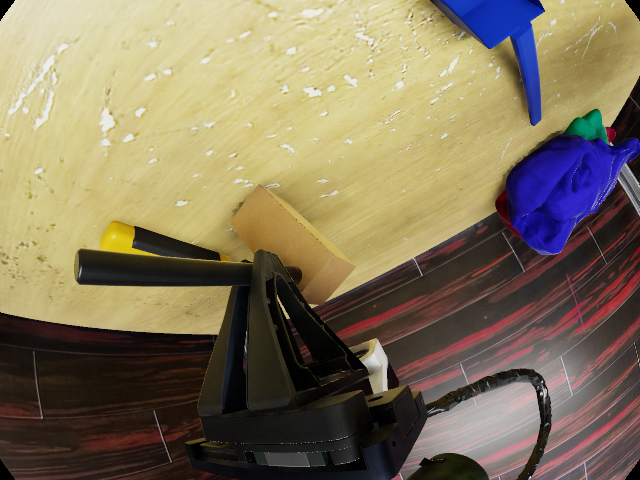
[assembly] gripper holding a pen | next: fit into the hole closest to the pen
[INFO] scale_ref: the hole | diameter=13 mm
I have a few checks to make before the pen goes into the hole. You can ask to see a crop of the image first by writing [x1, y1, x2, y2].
[230, 220, 330, 320]
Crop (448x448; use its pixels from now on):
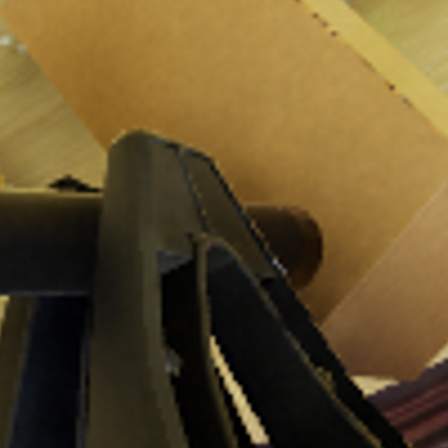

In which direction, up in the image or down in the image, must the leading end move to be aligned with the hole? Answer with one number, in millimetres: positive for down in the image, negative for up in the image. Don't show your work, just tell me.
0.5

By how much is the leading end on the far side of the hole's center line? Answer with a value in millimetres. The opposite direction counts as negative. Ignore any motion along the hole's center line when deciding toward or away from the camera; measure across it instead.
-0.8

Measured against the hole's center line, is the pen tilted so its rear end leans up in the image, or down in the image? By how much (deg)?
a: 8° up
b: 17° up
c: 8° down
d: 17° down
c

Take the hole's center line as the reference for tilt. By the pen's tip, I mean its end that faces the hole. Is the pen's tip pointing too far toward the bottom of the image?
No

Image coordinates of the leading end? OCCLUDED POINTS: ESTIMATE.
(274, 245)

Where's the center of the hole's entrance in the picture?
(283, 250)

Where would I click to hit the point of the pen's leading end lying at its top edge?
(281, 205)

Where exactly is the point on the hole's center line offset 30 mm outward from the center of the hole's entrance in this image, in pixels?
(150, 215)

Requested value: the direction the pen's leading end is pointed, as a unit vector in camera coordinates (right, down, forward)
[0.46, 0.11, 0.88]

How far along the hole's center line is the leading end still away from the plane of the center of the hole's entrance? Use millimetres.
3.6 mm

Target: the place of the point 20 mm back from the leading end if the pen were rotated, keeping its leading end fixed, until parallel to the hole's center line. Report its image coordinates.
(188, 221)

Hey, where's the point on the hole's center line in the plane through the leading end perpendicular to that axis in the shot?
(269, 247)

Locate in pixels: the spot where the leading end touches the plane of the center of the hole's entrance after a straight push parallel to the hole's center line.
(288, 248)
